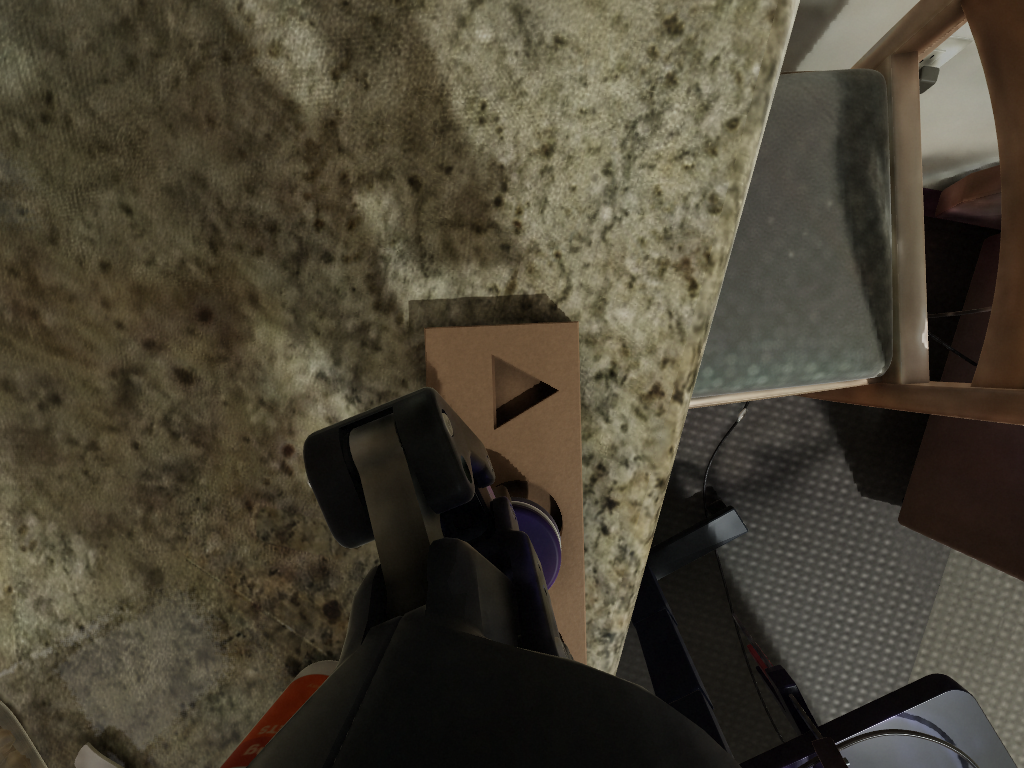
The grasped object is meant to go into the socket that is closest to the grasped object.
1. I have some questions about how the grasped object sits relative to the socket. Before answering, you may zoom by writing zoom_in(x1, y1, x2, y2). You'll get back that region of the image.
zoom_in(420, 390, 610, 580)
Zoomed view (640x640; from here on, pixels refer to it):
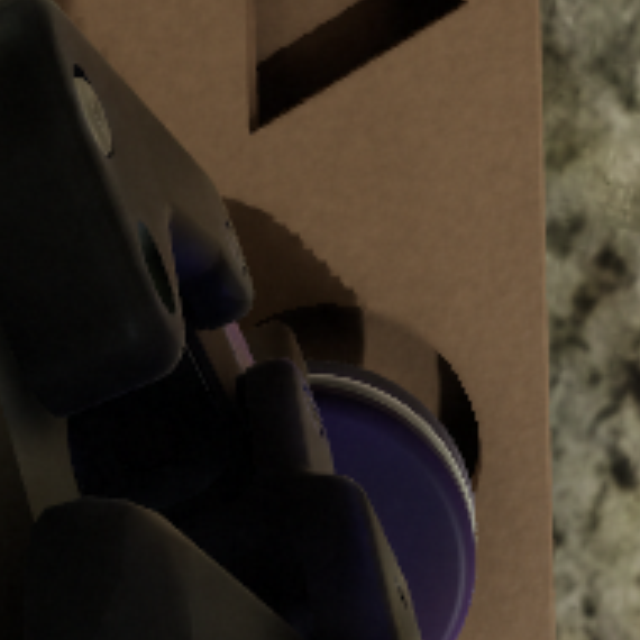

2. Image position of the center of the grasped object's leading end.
[317, 513]

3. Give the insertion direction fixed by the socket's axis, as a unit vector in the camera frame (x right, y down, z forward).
[0.11, -0.04, 0.99]

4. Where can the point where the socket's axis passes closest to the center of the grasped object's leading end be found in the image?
[322, 491]

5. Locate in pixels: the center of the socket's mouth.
[332, 450]

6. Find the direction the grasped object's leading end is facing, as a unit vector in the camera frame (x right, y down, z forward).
[0.10, -0.03, 0.99]

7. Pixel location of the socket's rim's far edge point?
[298, 589]

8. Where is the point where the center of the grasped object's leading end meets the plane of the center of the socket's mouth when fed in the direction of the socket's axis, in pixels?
[328, 470]

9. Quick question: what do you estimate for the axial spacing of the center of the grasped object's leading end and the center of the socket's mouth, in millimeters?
14.2 mm

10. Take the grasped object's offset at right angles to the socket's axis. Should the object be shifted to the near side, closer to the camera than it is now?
Yes

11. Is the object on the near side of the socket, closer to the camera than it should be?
No
